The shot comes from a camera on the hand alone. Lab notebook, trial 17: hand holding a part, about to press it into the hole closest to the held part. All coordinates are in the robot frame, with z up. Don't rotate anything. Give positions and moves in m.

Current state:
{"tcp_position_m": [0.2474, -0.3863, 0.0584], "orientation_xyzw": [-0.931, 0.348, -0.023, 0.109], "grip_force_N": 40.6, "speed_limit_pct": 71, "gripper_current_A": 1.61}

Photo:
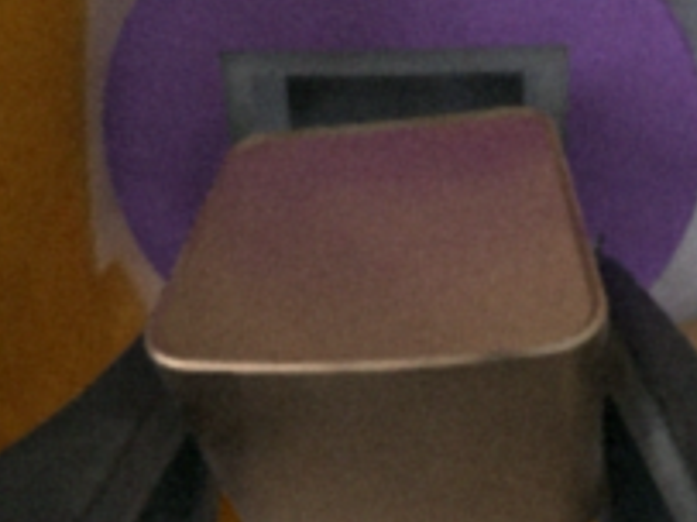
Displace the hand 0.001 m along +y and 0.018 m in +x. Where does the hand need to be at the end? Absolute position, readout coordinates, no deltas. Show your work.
Now at [0.2474, -0.3863, 0.0584]
Move by [0.0180, 0.0010, 0.0000]
x: 0.2474 + 0.0180 = 0.2654
y: -0.3863 + 0.0010 = -0.3853
z: 0.0584 + 0.0000 = 0.0584
Final answer: [0.2654, -0.3853, 0.0584]
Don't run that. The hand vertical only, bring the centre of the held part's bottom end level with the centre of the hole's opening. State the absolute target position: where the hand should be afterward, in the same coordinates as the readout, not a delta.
[0.2474, -0.3863, 0.0462]
